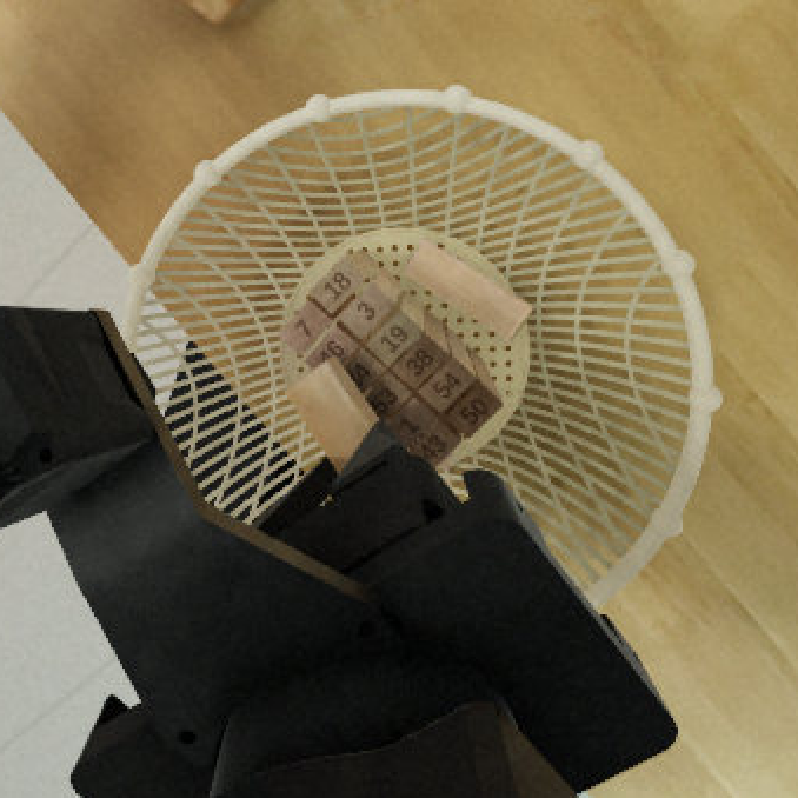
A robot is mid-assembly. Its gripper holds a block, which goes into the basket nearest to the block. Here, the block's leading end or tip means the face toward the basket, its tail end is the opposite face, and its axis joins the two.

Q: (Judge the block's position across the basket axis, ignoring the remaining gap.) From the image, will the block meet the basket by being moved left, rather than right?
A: No
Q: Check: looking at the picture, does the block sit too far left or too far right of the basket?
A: Too far left
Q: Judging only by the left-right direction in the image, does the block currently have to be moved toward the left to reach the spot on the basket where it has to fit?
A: No
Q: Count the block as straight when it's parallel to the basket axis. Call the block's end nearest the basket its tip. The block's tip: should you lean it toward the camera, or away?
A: toward
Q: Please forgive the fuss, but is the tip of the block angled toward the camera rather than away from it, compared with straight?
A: No
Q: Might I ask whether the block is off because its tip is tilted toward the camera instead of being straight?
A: No
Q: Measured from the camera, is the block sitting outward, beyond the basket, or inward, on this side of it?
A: Outward
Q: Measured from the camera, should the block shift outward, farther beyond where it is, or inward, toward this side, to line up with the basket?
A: Inward
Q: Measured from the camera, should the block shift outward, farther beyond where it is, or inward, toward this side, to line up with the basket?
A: Inward
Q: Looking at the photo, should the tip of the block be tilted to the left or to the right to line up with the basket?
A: To the left.
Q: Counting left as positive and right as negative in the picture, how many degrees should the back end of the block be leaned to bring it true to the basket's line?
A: -4°
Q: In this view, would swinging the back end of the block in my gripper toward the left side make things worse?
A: Yes
